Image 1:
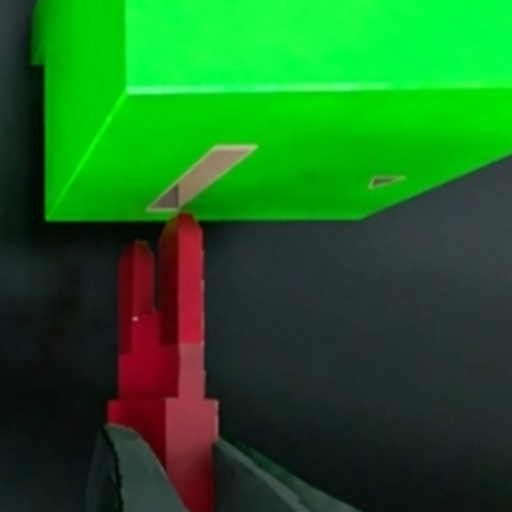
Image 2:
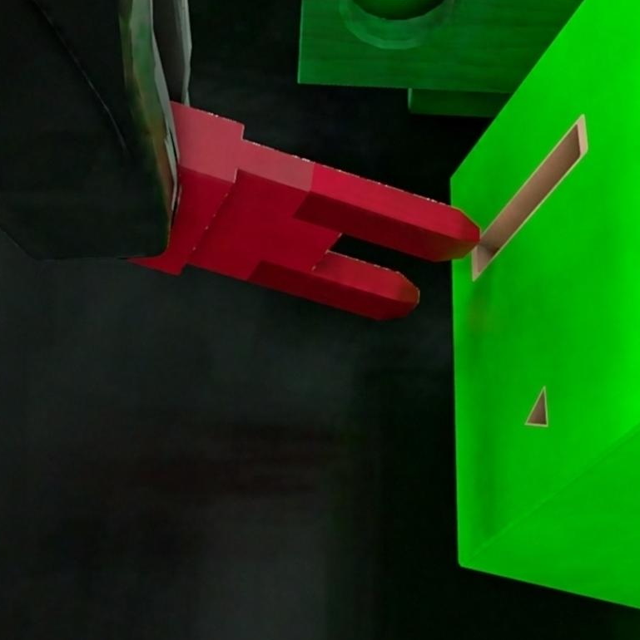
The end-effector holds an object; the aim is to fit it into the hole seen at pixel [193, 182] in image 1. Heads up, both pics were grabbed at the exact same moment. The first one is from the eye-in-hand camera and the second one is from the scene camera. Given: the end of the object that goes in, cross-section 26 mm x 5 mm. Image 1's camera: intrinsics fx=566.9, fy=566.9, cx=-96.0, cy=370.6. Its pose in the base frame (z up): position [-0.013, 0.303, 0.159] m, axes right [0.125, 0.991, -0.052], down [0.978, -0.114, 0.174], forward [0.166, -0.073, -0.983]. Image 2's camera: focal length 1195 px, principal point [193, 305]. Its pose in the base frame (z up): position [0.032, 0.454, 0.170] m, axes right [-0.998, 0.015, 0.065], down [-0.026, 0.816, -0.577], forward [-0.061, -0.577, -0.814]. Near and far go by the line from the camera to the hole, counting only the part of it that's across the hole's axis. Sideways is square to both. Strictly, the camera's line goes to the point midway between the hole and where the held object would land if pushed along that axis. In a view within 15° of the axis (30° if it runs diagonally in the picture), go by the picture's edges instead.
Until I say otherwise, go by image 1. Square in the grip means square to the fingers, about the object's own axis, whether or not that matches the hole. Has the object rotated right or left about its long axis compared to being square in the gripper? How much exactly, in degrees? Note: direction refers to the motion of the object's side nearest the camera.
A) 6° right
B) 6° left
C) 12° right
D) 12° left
A
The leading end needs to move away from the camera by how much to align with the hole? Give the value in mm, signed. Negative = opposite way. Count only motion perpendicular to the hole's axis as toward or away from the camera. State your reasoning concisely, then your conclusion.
Image 1: leading end at [156, 230], hole at [193, 182]
Image 2: leading end at [441, 275], hole at [524, 202]
Let g be the gap along the axis, d the offset away from image 1's camera, and s the offset to the right in image 1
s ≈ -6.7 mm
In image 1 it looks 8.6 mm out along the axis: 0.94 g + 0.33 d + 0.01 s = 8.6
In image 2 it looks 13.4 mm across the axis (down is positive): 0.93 d + 0.37 s = 13.4
Solving: g = 3.2 mm, d = 17.1 mm
Final answer: -17.1
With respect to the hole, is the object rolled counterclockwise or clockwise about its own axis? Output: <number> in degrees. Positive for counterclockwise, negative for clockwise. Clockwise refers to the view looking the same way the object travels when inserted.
-6
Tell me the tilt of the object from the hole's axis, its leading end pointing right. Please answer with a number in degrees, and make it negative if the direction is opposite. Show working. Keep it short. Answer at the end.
Leading end at [156, 230]
30 mm back along its center line: [157, 371]
If it were straight, that would be at [158, 371]
The difference has a component of 0.9 px left
At about 5.23 px/mm, that's 0.9 / 5.23 = 0.2 mm
Its tail end leans asin(0.2 / 30) = 0° that way
Final answer: 0
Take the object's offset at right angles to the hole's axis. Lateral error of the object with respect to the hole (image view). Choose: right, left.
Left
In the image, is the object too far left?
Yes
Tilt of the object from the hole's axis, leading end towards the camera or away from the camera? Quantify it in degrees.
away, 1°
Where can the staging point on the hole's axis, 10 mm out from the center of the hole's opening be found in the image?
[194, 237]
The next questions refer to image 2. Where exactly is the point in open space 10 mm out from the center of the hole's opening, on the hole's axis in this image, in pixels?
[457, 182]
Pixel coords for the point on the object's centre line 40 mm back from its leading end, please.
[183, 195]
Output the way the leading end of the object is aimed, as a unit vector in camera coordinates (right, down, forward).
[0.94, 0.27, 0.18]
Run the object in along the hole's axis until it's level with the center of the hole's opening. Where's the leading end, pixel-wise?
[460, 280]
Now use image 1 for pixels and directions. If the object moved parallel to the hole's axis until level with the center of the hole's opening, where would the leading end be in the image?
[155, 216]
